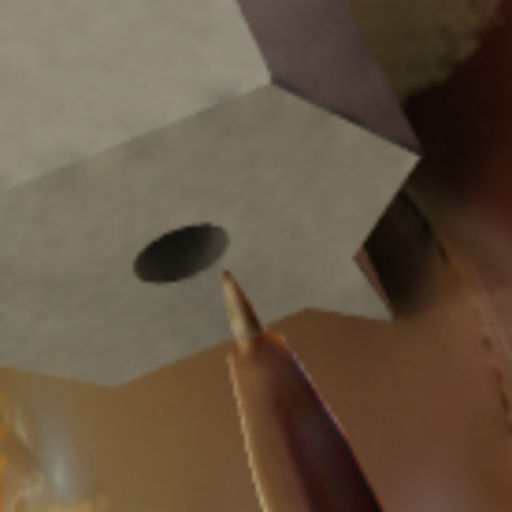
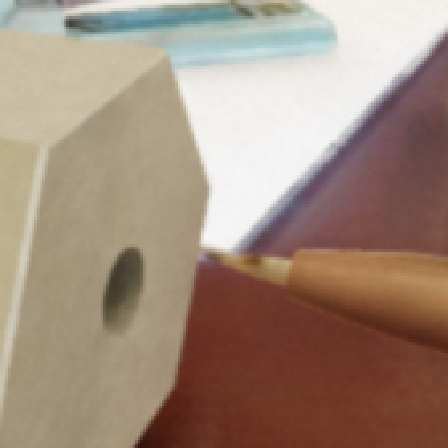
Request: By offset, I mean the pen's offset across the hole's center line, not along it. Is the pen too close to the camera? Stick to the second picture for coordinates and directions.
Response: No.
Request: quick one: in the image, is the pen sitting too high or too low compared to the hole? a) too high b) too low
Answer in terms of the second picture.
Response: a
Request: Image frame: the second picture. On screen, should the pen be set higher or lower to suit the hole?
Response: lower
